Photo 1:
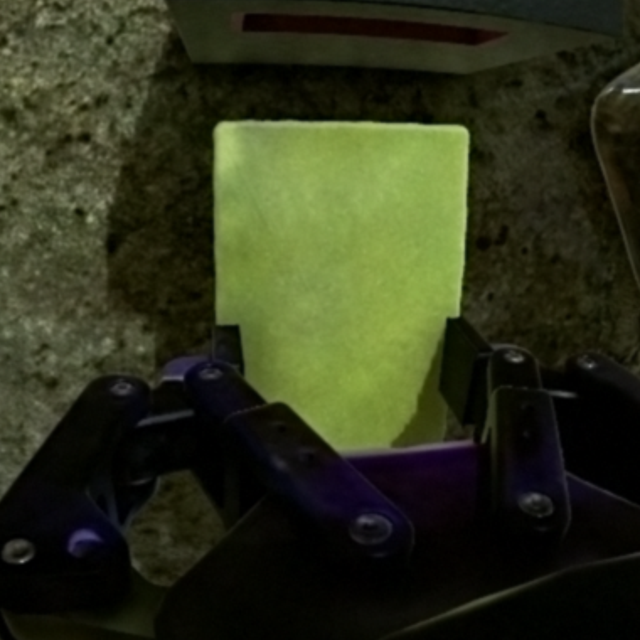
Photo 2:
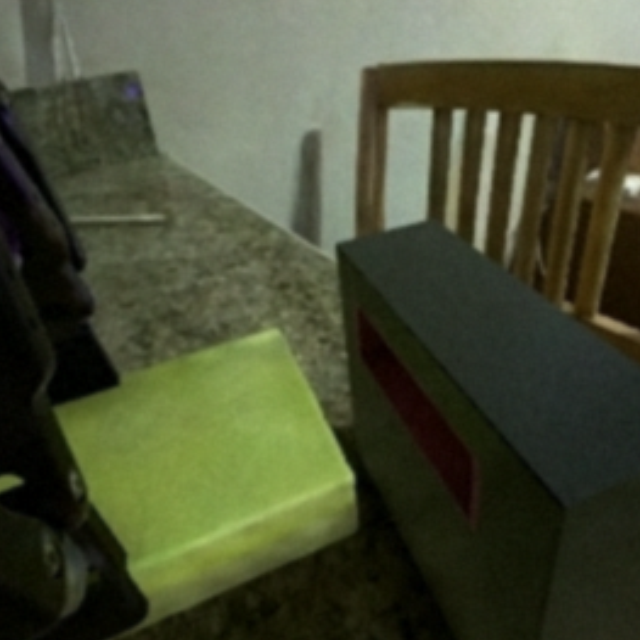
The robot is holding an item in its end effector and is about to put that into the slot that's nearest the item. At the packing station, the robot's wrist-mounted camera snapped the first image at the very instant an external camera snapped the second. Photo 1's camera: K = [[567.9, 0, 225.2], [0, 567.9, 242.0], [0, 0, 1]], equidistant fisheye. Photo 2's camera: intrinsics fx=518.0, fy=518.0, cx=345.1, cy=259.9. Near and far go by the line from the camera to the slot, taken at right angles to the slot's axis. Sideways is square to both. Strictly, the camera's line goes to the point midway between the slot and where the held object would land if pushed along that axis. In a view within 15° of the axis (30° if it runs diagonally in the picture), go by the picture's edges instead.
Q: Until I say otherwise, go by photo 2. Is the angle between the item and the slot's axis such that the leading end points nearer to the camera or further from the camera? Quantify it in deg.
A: 0°
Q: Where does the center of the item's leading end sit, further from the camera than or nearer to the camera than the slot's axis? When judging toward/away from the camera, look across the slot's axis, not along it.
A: Further
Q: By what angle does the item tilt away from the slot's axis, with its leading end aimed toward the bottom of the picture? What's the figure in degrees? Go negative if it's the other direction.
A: -1
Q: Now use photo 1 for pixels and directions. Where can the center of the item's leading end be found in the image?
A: (340, 121)
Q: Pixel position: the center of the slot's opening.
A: (374, 28)
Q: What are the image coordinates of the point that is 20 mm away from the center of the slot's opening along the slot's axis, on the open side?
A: (375, 101)
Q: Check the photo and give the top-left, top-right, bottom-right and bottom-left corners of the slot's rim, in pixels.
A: (244, 13), (512, 33), (476, 45), (241, 31)
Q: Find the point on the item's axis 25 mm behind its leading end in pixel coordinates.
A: (339, 213)
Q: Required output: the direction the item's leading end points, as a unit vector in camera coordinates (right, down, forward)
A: [-0.01, -0.98, -0.18]
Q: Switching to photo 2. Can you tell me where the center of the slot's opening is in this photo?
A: (404, 396)
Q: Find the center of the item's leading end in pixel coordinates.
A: (315, 413)
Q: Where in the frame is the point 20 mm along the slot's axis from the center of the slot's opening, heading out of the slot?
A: (342, 418)
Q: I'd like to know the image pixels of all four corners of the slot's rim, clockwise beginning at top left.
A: (356, 304), (473, 457), (469, 521), (361, 358)
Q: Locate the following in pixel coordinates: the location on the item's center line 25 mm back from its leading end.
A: (234, 442)
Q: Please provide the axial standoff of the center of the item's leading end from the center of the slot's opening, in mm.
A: 26 mm
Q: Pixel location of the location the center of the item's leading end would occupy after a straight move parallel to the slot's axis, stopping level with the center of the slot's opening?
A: (392, 386)
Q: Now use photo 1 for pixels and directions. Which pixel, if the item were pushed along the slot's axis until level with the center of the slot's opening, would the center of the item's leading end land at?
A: (340, 28)
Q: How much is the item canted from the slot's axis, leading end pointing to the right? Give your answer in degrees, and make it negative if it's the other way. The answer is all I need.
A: -1
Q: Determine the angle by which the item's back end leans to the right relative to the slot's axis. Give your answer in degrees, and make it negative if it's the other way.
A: 1
